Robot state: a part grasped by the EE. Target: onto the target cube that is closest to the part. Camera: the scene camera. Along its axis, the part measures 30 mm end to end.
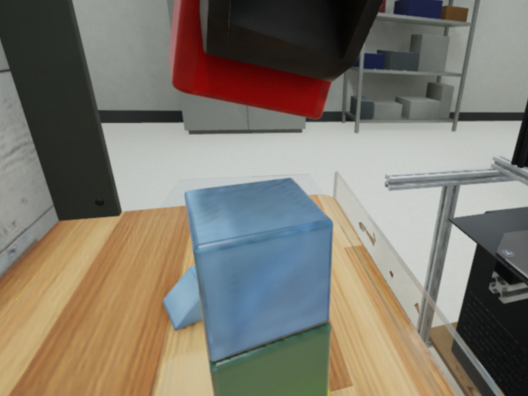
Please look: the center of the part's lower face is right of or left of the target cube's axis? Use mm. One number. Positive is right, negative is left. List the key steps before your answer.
Leading end at (243, 89), target cube at (254, 203)
Gap along the axis ≈ 25.4 mm
Pushed straight on, it lands at (249, 192)
Its miss has a component of 3.9 px left
Scale that way ≈ 4.26 px/mm
Offset = 3.9 / 4.26 = 0.9 mm
=> -0.9
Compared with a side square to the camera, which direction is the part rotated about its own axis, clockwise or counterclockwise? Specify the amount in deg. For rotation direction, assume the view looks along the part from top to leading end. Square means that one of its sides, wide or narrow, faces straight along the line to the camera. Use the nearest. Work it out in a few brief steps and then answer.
Across its leading end, its midline runs from (169, 73) to (302, 103)
Square to the camera, that would run from (170, 70) to (305, 106)
So it's rolled about 13° counterclockwise
=> 13 degrees counterclockwise
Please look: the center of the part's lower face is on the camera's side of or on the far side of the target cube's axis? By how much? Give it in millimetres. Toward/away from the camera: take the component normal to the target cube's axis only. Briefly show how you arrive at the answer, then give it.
Leading end at (243, 89), target cube at (254, 203)
Gap along the axis ≈ 25.4 mm
Pushed straight on, it lands at (249, 192)
Its miss has a component of 11.3 px away from the camera
Scale that way ≈ 1.72 px/mm
Offset = 11.3 / 1.72 = 6.6 mm
=> 6.6 mm to the far side
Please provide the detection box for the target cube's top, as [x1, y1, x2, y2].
[182, 175, 335, 249]
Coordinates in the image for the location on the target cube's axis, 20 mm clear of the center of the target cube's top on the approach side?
(249, 120)
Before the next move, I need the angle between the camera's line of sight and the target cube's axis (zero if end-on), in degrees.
64
